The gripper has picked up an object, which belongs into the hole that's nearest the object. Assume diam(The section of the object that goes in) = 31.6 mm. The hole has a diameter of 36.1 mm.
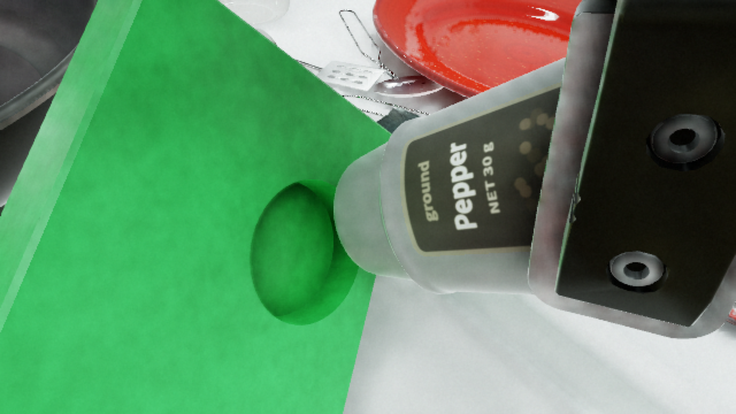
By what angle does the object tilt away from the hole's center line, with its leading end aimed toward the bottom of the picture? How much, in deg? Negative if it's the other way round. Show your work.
Leading end at (364, 217)
30 mm back along its center line: (475, 197)
If it were straight, that would be at (473, 223)
The difference has a component of 26.7 px toward the top of the picture
At about 4.82 px/mm, that's 26.7 / 4.82 = 5.5 mm
Its tail end leans asin(5.5 / 30) = 11° that way, so its leading end points toward the bottom of the picture
Final answer: 11
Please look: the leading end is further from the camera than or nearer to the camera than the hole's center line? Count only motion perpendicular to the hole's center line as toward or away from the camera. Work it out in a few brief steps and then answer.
Leading end at (364, 217), hole at (312, 251)
Gap along the axis ≈ 9.5 mm
Pushed straight in, it lands at (338, 216)
Its miss has a component of 22.1 px further from the camera
Scale that way ≈ 2.85 px/mm
Offset = 22.1 / 2.85 = 7.8 mm
Final answer: further
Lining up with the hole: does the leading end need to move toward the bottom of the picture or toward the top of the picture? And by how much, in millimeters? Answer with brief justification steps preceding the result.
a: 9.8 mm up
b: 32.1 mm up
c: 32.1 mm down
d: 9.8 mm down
Leading end at (364, 217), hole at (312, 251)
Gap along the axis ≈ 9.5 mm
Pushed straight in, it lands at (338, 216)
Its miss has a component of 38.2 px toward the top of the picture
Scale that way ≈ 3.9 px/mm
Offset = 38.2 / 3.9 = 9.8 mm
Final answer: d
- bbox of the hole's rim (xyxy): [250, 179, 361, 325]
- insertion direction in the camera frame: [-0.75, -0.03, 0.66]
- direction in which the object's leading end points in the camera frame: [-0.77, 0.15, 0.62]
